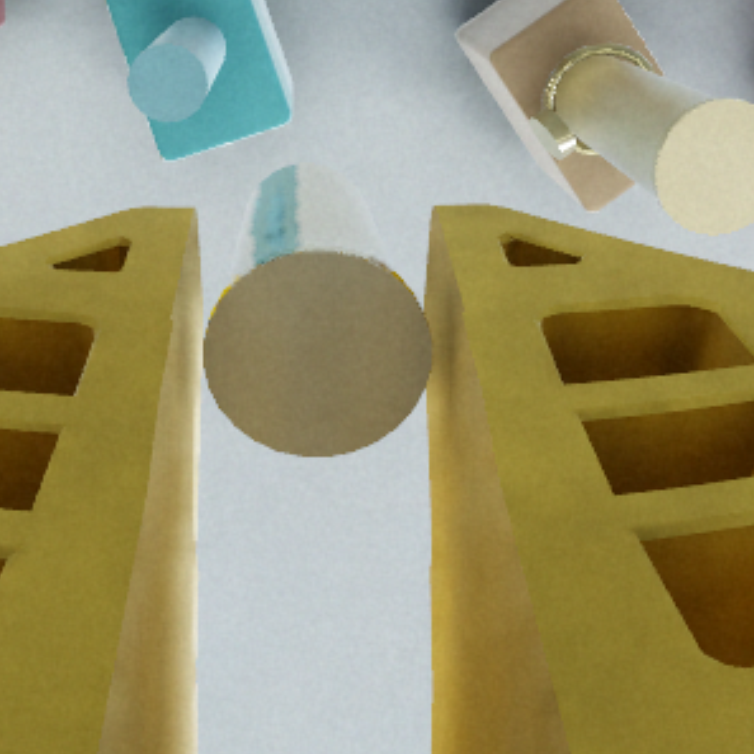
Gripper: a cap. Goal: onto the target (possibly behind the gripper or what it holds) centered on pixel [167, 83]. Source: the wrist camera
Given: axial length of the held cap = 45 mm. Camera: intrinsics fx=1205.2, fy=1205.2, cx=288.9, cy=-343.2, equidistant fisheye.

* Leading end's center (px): (306, 223)
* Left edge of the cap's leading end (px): (243, 223)
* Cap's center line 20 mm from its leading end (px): (310, 269)
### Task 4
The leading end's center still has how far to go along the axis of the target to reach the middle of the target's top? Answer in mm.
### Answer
Unclear when looking along the axis: probably 12 to 28 mm. A look from the side would help.
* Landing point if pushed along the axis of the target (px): (304, 182)
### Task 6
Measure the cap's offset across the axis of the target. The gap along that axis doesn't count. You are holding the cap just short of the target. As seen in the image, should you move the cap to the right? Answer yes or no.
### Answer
No
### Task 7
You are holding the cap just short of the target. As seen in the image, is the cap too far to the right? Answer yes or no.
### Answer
Yes
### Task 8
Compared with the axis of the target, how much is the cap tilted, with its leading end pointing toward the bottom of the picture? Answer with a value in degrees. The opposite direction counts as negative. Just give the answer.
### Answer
3.1
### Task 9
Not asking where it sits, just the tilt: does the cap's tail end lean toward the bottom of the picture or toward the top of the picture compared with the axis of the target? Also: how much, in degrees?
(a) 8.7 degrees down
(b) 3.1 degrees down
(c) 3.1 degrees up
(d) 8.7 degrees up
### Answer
c
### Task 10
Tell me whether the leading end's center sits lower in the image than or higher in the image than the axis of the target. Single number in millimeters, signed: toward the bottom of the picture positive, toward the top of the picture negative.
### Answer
11.7
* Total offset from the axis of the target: 19.6 mm
